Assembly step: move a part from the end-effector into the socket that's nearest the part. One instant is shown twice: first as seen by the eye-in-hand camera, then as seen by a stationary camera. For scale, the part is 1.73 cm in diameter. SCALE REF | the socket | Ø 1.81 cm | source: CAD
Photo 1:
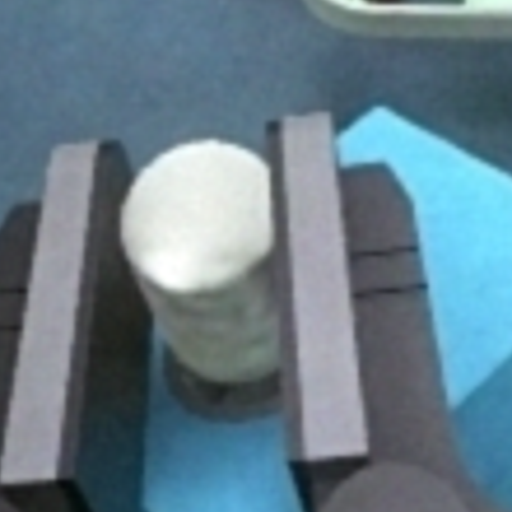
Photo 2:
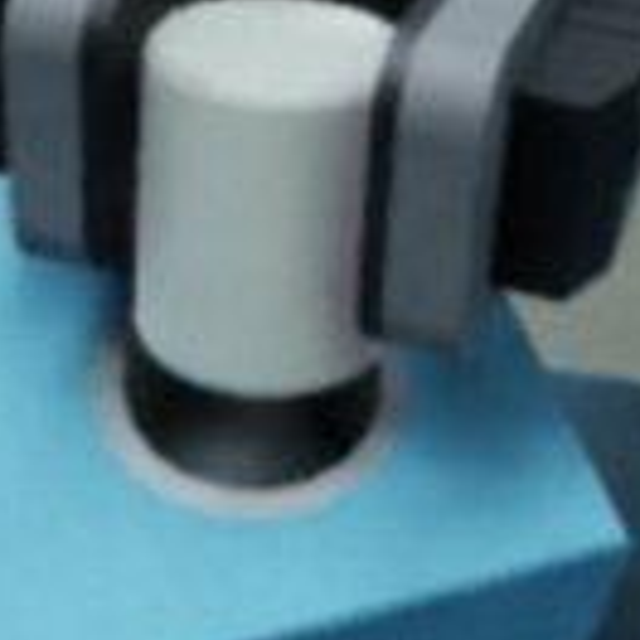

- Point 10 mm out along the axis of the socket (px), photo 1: (225, 275)
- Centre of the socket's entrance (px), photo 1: (252, 339)
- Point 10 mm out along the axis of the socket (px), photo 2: (264, 286)
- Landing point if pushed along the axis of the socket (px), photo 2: (259, 374)
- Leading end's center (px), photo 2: (264, 329)
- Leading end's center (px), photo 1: (237, 310)
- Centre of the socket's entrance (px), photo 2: (254, 377)
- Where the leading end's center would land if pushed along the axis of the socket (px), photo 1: (250, 342)

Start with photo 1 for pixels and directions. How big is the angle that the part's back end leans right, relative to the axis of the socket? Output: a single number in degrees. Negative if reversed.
1.4

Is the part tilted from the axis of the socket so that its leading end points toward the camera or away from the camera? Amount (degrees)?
Away, 18.8°

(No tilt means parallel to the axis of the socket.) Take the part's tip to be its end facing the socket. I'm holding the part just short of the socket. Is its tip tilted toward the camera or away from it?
Away from the camera.
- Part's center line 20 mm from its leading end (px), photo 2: (282, 61)

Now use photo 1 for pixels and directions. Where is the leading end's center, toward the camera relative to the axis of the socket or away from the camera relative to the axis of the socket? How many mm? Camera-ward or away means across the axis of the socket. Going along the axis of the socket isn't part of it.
0 mm

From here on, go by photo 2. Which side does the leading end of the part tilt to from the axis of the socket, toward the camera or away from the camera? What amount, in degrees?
Toward, 18.8°

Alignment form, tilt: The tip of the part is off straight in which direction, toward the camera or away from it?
The tip is off straight by 18.8° toward the camera.
